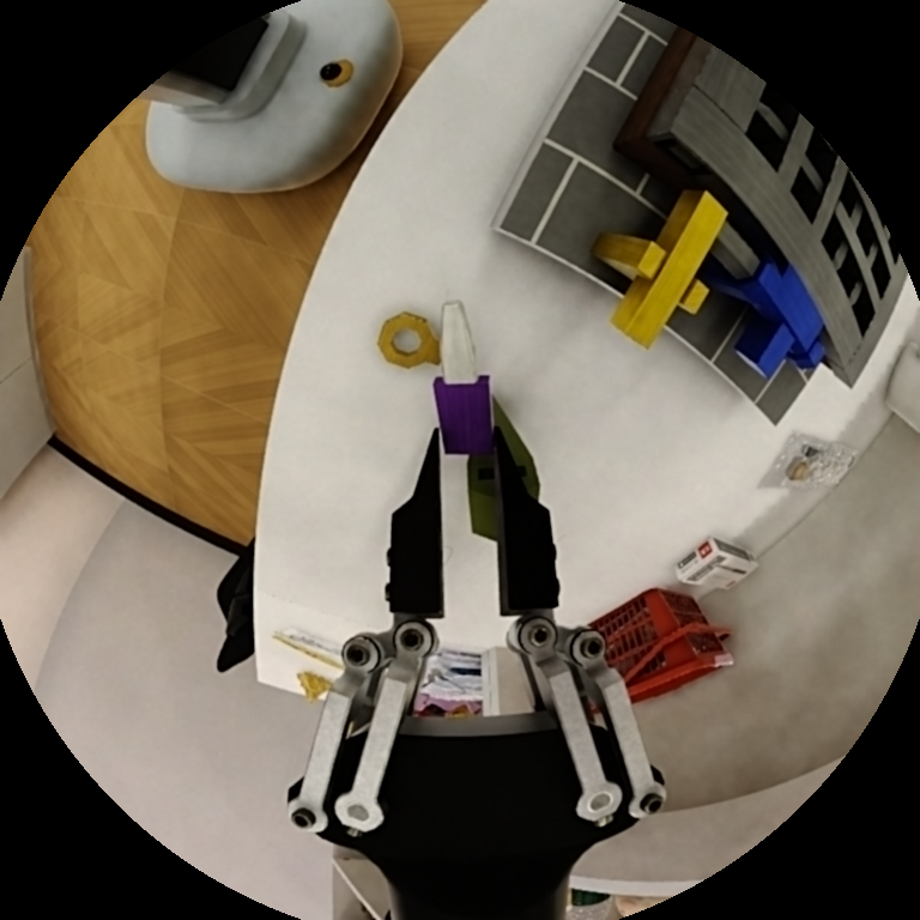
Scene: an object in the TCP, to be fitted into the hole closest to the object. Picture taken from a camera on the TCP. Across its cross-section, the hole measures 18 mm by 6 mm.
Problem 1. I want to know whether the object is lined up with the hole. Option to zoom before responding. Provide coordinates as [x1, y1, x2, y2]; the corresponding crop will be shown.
[350, 230, 620, 500]
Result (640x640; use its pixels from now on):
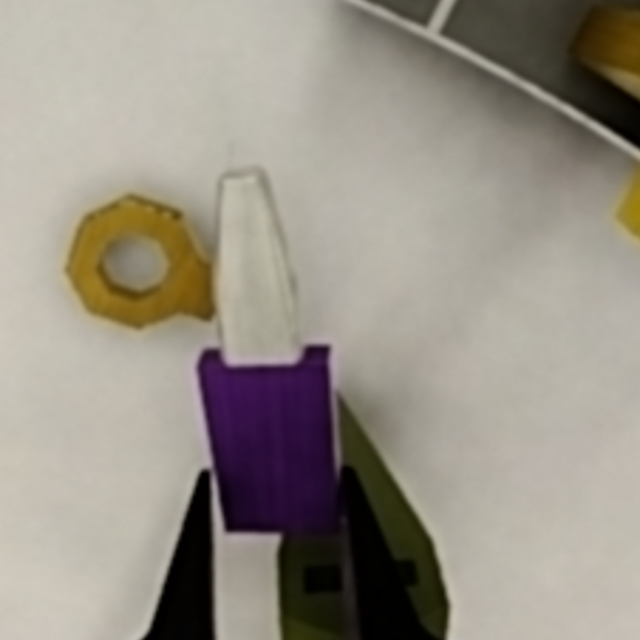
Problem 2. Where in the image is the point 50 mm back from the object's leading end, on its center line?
(243, 186)
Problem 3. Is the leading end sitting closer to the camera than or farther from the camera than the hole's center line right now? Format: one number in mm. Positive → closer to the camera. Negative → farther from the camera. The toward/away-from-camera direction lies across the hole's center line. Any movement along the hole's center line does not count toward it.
0.7
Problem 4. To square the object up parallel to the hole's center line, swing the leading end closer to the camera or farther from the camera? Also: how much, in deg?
closer, 1.0 degrees
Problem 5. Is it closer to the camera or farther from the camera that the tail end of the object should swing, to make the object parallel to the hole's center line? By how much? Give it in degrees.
farther, 1.0 degrees
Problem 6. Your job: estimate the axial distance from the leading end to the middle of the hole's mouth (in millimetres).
11.6 mm
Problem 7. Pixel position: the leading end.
(283, 523)
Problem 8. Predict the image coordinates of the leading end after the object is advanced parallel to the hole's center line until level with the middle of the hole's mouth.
(288, 582)
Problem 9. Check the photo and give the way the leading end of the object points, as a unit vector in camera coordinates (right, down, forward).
[0.11, 0.75, 0.66]
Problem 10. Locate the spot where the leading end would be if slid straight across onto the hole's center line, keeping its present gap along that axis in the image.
(360, 517)
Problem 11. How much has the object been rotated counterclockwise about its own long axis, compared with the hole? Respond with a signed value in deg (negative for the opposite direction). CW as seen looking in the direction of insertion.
-8.2
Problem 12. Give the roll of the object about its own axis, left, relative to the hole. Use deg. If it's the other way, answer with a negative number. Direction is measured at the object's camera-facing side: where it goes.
8.2
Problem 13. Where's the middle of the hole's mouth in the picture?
(360, 575)
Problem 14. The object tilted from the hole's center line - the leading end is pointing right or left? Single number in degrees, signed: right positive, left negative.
1.1
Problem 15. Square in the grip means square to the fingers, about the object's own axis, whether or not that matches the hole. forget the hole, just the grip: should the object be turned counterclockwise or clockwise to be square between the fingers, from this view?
counterclockwise
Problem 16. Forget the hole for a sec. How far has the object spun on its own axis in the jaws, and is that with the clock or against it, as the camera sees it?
8.5 degrees with the clock
